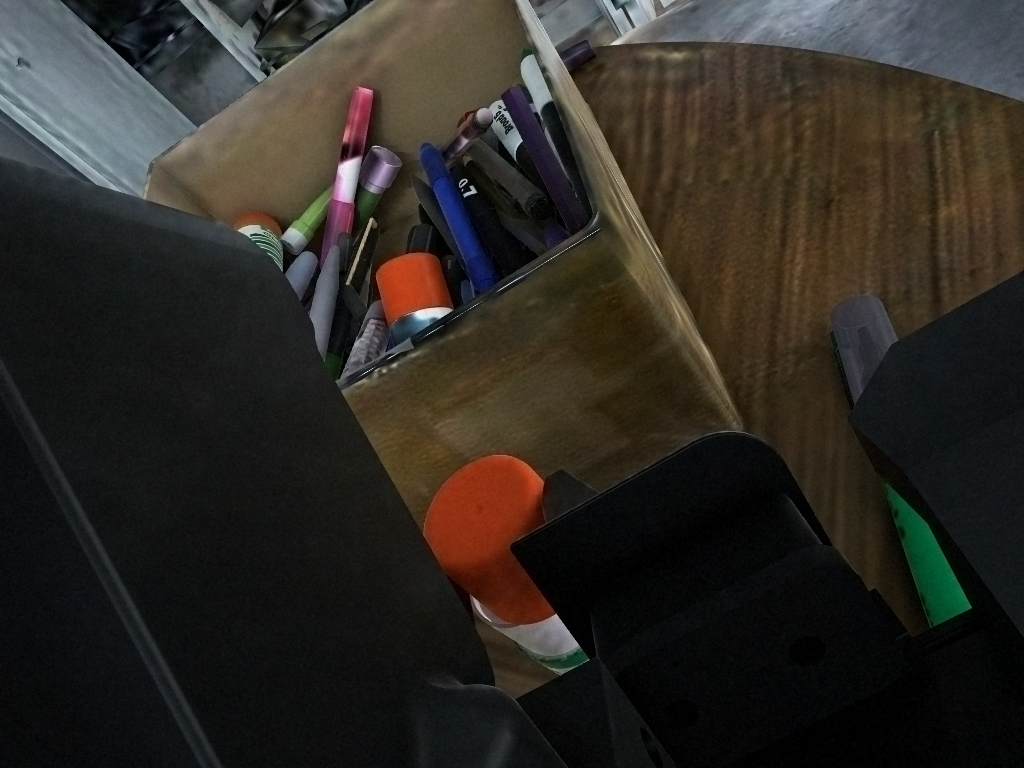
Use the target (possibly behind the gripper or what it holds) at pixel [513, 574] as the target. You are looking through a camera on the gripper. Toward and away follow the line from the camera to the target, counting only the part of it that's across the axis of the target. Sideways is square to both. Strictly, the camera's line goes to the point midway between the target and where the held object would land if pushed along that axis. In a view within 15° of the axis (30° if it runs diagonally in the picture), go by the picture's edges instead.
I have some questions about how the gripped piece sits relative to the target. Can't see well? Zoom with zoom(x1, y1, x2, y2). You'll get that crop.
zoom(430, 420, 710, 700)
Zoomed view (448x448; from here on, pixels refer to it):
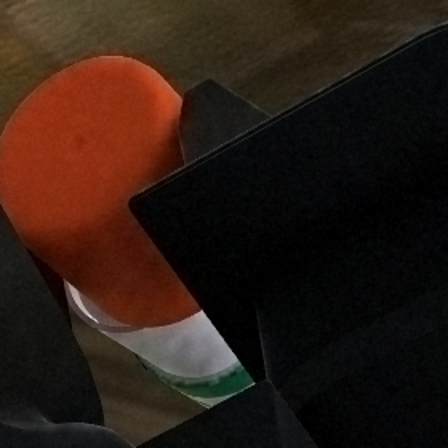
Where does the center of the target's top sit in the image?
(133, 247)
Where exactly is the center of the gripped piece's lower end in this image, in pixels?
(168, 232)
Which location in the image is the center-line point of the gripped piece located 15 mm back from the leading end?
(110, 176)
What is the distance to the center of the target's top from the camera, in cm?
17.8 cm
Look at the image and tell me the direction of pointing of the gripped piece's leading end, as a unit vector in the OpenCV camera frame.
[0.49, 0.59, 0.64]
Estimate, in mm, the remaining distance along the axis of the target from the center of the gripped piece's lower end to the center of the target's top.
3.2 mm
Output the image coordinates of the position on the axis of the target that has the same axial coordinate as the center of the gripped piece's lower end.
(121, 238)
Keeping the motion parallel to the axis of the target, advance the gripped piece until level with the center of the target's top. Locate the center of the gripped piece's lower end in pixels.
(180, 241)
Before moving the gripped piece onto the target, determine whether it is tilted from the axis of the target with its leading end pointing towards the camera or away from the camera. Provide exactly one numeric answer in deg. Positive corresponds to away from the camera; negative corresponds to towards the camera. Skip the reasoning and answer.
-3
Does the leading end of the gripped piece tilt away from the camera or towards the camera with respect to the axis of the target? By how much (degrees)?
3 degrees towards
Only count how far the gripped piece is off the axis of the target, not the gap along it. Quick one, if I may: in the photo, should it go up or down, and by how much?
Down, 4.3 mm
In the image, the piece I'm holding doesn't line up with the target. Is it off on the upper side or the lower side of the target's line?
upper
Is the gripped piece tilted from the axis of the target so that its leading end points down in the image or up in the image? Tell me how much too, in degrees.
4 degrees down
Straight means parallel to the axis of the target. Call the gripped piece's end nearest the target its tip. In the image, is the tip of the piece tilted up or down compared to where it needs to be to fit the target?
down
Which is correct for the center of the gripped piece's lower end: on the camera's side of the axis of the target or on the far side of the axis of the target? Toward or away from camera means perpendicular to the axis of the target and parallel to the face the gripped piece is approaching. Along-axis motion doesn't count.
camera's side
